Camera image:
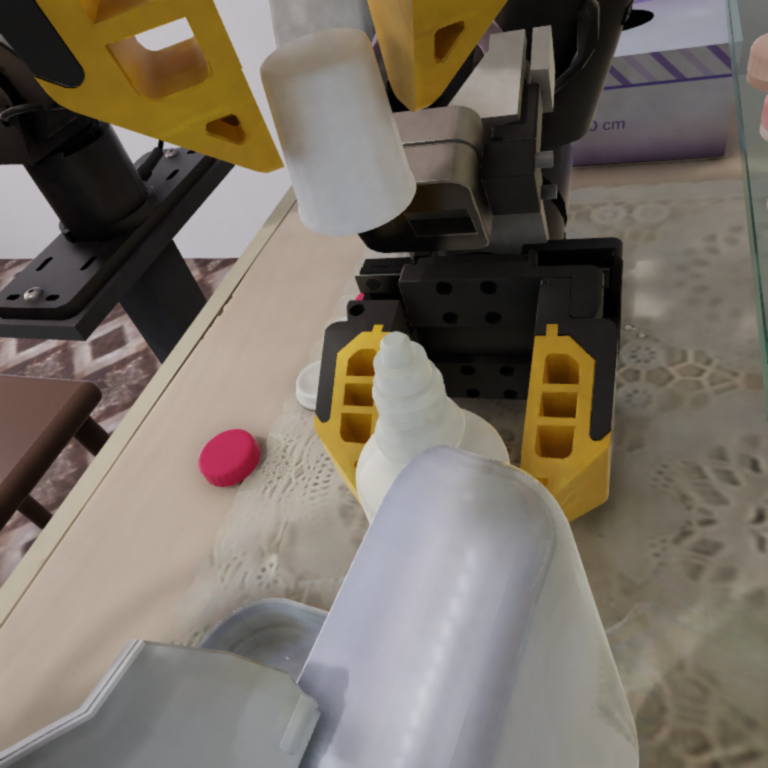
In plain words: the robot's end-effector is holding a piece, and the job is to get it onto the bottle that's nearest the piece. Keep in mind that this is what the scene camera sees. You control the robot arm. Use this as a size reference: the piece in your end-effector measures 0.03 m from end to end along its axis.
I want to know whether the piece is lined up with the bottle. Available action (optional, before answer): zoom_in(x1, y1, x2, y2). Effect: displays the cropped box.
zoom_in(120, 60, 550, 490)
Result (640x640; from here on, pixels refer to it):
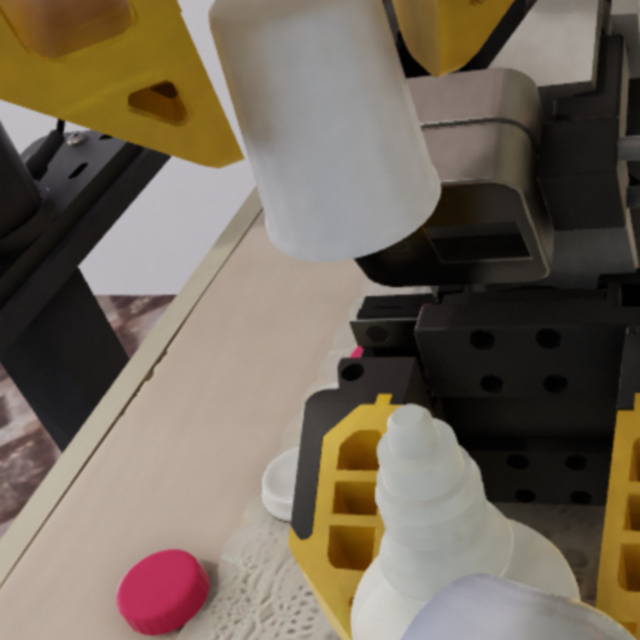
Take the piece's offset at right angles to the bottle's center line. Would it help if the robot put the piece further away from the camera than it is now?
No
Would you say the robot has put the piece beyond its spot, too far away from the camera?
Yes
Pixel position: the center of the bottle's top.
(407, 414)
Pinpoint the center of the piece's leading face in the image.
(354, 210)
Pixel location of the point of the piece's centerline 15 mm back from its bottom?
(323, 107)
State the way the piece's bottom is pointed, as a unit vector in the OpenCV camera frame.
[0.23, 0.67, 0.70]
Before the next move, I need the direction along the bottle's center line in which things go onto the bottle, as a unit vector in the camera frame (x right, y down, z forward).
[0.24, 0.68, 0.69]
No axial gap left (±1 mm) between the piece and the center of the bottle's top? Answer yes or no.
no
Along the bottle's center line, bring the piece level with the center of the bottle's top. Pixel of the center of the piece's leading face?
(404, 377)
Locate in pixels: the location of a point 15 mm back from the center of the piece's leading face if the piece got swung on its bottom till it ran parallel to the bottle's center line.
(323, 107)
